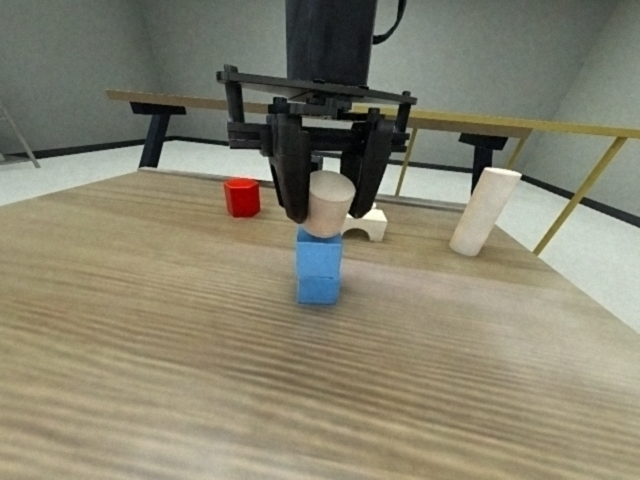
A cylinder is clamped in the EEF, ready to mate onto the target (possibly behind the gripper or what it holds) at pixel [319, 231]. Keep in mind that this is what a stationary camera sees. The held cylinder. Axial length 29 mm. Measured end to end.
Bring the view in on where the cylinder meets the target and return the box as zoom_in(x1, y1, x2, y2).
zoom_in(270, 150, 380, 260)
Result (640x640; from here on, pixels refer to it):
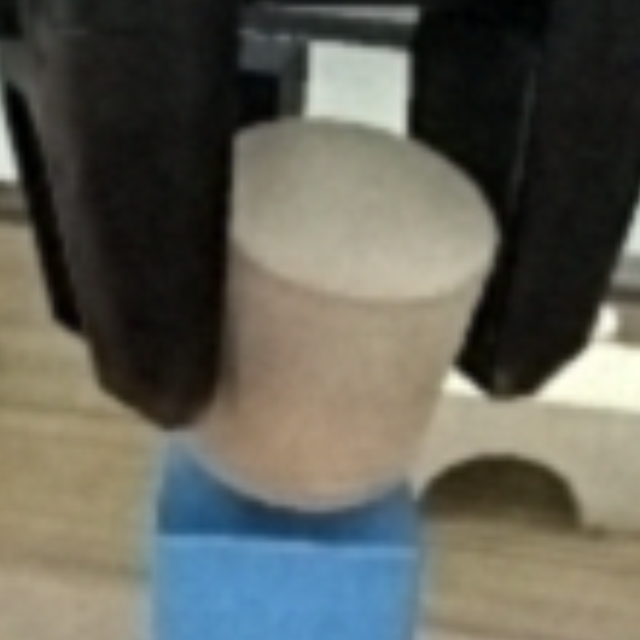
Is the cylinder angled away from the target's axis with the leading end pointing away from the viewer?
yes
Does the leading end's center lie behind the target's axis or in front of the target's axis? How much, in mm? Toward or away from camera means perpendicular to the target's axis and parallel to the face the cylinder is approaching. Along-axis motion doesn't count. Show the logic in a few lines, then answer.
Leading end at (296, 417), target at (288, 475)
Gap along the axis ≈ 7.6 mm
Pushed straight on, it lands at (291, 475)
Its miss has a component of 0.2 px away from the viewer
Scale that way ≈ 4.19 px/mm
Offset = 0.2 / 4.19 = 0.0 mm
Answer: 0.0 mm
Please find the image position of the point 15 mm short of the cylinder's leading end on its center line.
(323, 315)
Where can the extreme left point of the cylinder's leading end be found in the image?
(170, 394)
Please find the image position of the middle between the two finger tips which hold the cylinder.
(316, 381)
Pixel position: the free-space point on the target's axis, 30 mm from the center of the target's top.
(310, 223)
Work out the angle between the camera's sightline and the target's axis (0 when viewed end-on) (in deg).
61
